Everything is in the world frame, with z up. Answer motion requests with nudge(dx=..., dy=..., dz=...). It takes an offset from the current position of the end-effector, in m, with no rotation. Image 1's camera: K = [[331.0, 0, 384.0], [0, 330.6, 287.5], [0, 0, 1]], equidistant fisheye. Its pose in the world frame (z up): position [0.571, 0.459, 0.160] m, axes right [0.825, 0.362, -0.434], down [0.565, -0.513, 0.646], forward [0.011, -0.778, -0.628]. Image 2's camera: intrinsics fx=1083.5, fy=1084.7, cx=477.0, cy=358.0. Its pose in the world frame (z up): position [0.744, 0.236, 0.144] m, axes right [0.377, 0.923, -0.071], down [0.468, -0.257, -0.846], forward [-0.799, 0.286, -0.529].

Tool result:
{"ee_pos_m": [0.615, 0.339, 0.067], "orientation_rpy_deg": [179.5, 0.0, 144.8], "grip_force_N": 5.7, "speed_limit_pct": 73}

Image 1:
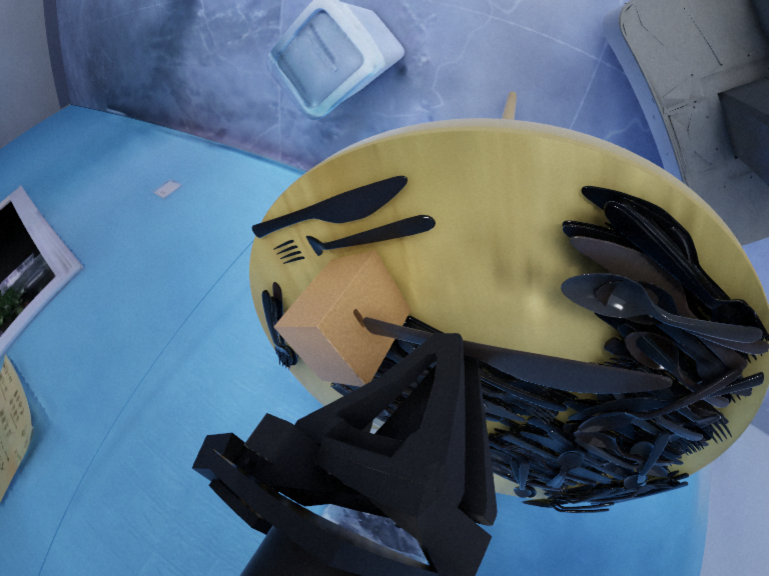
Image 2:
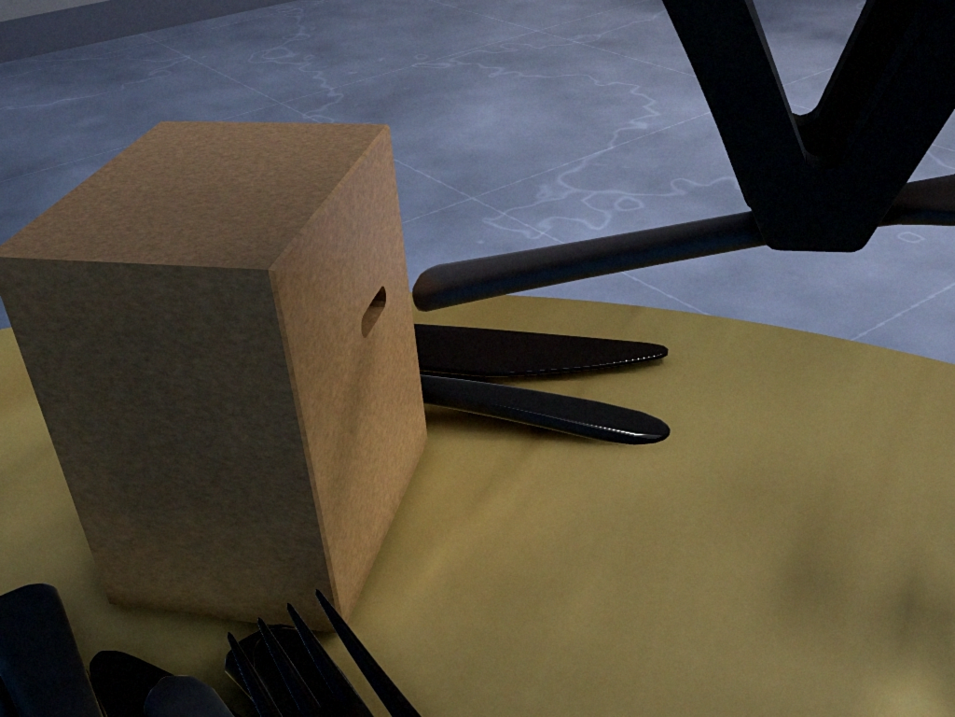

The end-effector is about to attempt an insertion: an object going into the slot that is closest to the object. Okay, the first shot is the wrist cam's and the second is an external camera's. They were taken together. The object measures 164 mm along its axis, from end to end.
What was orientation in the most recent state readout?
[179.5, 0.0, 144.8]
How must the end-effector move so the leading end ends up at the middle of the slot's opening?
nudge(dx=-0.006, dy=-0.007, dz=-0.006)
